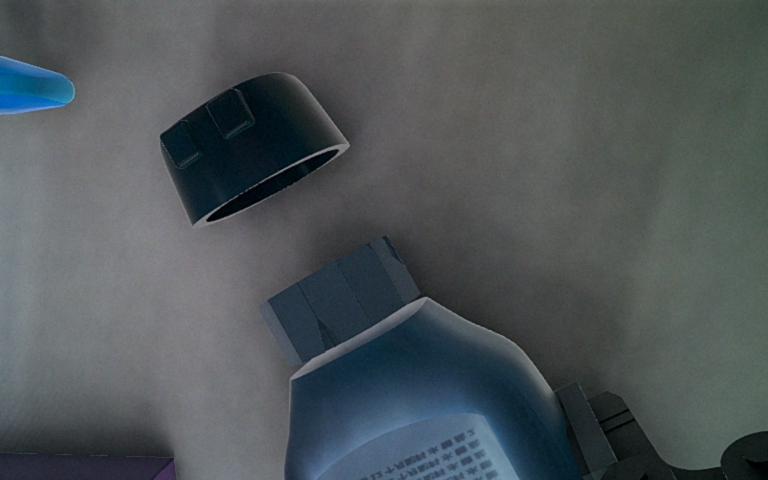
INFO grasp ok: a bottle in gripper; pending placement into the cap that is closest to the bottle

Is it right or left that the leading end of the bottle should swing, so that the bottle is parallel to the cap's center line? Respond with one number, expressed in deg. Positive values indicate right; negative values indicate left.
-1

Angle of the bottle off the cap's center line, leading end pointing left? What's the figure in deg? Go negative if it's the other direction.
-1

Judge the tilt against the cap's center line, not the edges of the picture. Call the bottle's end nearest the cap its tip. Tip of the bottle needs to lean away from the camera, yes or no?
No

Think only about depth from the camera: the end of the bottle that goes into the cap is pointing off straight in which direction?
Away from the camera
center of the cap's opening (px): (274, 186)
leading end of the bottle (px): (324, 269)
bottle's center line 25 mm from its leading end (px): (374, 361)
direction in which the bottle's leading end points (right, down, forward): [-0.49, -0.87, 0.04]
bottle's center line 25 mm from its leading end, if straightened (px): (374, 358)
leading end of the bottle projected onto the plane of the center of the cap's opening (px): (276, 185)
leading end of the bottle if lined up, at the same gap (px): (322, 271)
